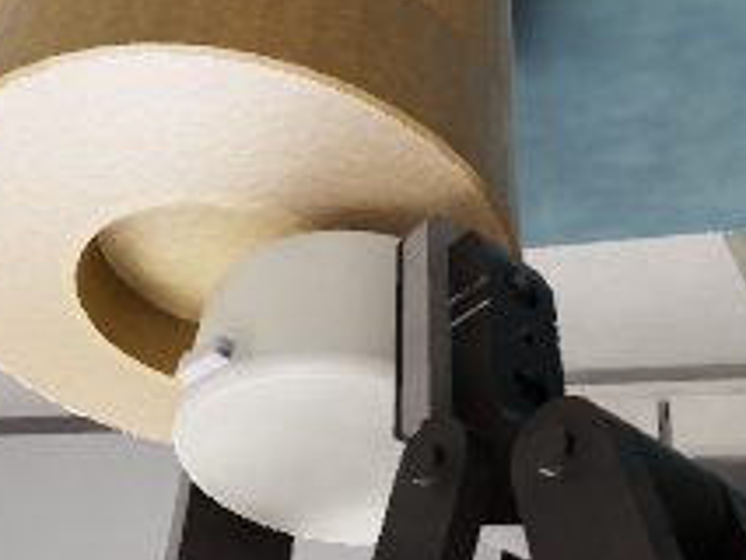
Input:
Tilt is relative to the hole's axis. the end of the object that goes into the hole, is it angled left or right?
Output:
right
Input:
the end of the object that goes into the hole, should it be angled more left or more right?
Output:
left
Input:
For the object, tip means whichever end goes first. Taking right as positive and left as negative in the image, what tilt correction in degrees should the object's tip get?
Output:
-2°
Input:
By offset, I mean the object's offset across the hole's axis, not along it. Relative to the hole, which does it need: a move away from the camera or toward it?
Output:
away
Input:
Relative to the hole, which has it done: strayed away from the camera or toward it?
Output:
toward
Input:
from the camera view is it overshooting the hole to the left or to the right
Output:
to the right
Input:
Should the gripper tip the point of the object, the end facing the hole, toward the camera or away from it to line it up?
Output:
Toward the camera
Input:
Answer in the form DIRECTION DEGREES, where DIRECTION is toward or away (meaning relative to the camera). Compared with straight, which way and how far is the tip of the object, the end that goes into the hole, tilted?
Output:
away 2
